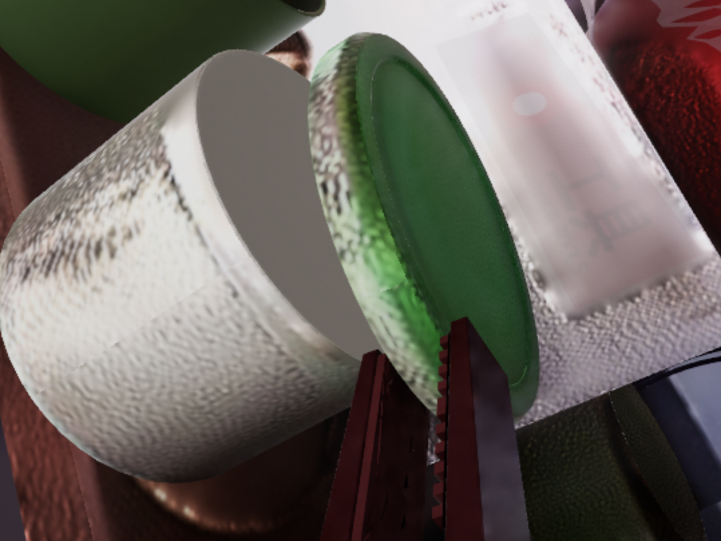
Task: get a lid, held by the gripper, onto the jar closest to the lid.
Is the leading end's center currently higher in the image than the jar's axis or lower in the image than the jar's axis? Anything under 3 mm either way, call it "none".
lower
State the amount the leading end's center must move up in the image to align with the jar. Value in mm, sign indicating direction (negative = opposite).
21
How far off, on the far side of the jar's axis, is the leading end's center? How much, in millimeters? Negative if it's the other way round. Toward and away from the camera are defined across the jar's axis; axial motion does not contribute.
0
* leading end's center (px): (423, 229)
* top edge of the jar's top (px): (241, 47)
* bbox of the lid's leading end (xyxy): [306, 47, 505, 435]
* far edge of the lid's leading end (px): (462, 195)
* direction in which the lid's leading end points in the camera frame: [-0.90, 0.38, 0.21]
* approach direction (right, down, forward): [-0.83, 0.52, 0.21]
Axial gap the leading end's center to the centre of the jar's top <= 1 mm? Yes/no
no
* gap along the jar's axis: 18 mm
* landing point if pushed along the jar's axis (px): (375, 258)
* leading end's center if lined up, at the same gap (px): (386, 171)
